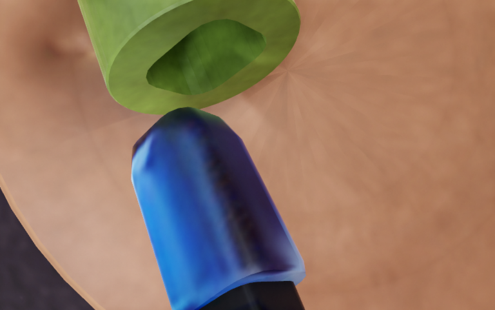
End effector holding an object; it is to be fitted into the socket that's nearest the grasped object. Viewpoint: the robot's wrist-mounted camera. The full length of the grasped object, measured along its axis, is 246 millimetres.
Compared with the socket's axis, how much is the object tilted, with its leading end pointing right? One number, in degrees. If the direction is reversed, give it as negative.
-2

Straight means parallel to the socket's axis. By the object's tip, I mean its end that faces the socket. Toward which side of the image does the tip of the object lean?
Left

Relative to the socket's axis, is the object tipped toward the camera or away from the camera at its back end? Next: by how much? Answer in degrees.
toward, 10°

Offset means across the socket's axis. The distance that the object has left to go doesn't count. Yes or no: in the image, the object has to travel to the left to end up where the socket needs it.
No

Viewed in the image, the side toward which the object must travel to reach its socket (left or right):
Right
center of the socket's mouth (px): (207,60)
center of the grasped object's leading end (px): (177,133)
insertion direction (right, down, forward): [-0.37, -0.87, 0.33]
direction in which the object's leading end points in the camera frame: [-0.38, -0.79, 0.49]
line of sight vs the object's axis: 56°

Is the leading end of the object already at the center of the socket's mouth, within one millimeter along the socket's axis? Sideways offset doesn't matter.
no
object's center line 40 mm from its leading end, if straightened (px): (237,292)
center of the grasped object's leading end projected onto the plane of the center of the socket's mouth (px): (156,79)
